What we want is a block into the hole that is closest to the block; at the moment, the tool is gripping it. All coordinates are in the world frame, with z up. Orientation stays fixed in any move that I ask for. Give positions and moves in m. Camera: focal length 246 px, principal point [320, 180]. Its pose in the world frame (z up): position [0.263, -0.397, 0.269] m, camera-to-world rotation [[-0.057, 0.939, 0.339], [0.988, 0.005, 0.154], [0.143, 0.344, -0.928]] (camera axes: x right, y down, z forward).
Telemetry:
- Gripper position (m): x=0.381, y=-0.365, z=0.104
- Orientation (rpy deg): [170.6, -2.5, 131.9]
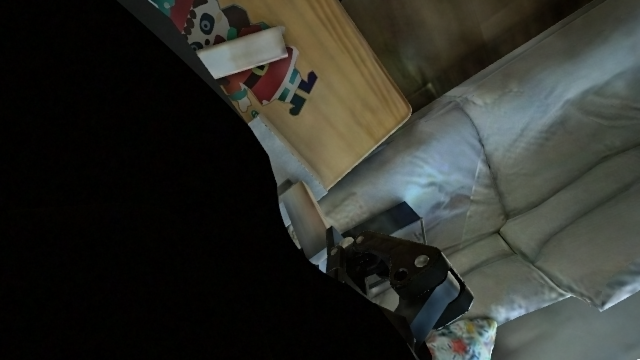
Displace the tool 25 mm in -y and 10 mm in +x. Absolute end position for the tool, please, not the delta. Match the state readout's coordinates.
x=0.391, y=-0.390, z=0.104
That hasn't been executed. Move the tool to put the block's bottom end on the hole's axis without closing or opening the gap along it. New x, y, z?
x=0.383, y=-0.376, z=0.104
